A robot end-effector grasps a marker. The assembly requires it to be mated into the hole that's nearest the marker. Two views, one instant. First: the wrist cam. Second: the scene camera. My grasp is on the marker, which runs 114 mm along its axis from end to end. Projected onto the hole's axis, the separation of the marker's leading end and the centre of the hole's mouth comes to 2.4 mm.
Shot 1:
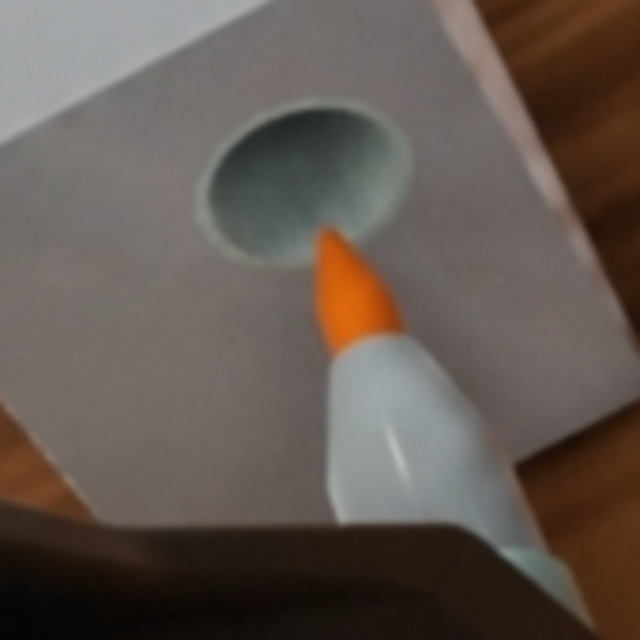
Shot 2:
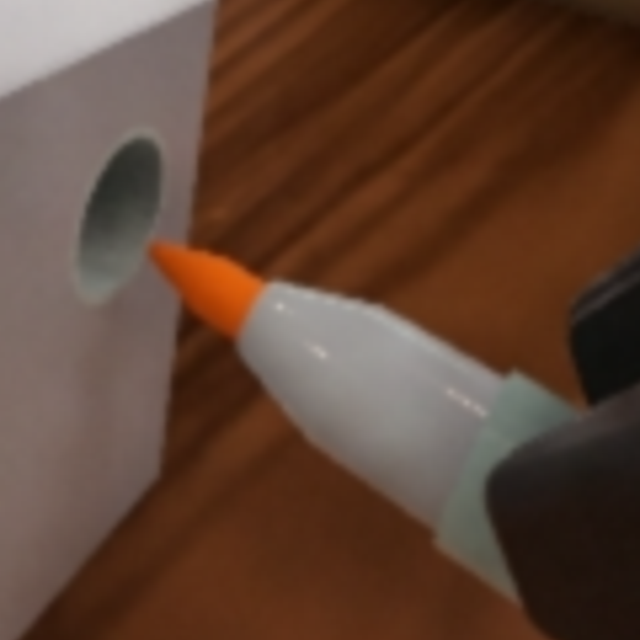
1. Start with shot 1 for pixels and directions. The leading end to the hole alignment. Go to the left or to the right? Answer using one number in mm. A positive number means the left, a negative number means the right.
0.2
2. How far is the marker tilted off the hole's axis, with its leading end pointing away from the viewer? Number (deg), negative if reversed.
-12
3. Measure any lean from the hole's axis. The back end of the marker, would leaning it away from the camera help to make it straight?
No
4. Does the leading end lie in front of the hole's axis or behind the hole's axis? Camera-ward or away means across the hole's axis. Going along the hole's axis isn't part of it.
Behind
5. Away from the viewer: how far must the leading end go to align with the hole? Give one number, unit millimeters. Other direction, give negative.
-1.5
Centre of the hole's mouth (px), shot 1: (305, 185)
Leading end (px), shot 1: (325, 228)
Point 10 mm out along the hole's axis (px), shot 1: (351, 302)
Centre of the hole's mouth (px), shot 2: (122, 215)
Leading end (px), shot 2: (148, 245)
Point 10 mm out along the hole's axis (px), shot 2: (245, 261)
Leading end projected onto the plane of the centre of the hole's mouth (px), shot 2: (119, 234)
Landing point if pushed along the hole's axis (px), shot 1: (314, 200)
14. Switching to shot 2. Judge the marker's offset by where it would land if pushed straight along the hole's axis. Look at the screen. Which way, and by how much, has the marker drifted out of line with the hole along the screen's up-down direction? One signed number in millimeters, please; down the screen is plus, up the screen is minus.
+1.3 mm
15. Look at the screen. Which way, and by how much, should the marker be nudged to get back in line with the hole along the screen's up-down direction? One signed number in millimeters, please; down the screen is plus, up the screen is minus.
-1.3 mm
